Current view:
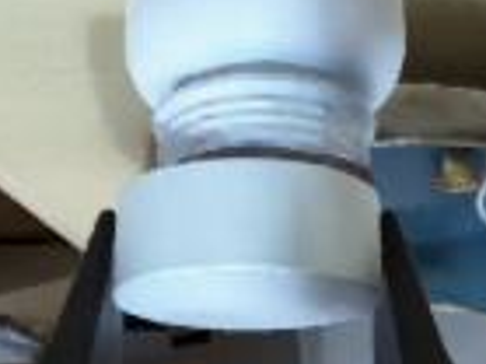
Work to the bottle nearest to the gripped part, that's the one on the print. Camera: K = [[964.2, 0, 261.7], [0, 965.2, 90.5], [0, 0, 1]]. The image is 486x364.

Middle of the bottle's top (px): x=265, y=192
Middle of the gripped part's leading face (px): x=248, y=204
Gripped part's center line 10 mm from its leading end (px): x=247, y=261
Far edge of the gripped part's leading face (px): x=248, y=241
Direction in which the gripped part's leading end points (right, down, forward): [0.00, -0.91, 0.42]
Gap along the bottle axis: 1.4 mm
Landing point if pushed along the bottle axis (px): x=248, y=196
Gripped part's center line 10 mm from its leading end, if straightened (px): x=247, y=261

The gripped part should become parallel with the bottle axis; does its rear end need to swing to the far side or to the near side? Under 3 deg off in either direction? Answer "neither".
neither

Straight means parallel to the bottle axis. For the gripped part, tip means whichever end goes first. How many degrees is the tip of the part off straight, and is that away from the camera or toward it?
2°, toward the camera

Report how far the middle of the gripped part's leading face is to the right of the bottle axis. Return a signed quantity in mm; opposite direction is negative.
-2.9
